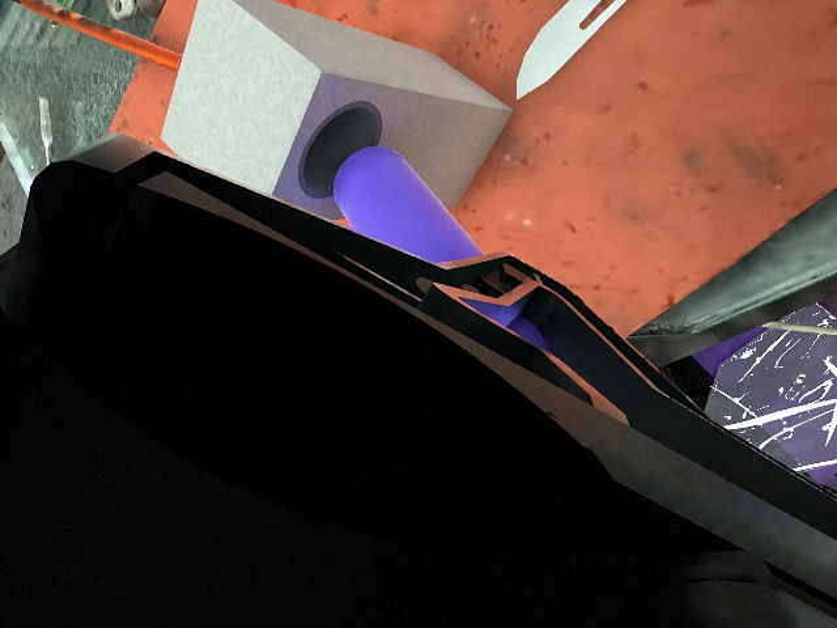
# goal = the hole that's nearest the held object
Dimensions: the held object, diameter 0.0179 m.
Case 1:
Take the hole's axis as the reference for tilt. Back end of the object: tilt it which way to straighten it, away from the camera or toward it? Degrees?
Away from the camera, 25°
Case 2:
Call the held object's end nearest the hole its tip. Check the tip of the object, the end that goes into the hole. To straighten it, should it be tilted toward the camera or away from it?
Toward the camera
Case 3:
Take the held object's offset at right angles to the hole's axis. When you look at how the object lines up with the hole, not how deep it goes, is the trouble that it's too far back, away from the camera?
Yes
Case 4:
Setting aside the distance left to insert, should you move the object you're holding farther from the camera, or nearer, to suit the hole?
Nearer
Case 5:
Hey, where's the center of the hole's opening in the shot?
[341, 152]
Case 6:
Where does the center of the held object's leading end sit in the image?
[369, 181]
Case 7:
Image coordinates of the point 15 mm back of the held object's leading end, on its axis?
[396, 217]
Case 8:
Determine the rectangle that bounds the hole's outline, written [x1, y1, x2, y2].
[303, 107, 377, 193]
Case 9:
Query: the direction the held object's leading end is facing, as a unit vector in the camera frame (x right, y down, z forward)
[-0.42, -0.65, 0.64]
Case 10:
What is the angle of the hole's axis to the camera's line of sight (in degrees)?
57
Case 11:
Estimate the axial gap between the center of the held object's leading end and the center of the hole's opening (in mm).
3
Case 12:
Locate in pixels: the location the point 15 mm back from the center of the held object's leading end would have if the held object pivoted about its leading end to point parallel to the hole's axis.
[417, 221]
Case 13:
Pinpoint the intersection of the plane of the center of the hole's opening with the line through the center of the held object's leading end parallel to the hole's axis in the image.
[359, 172]
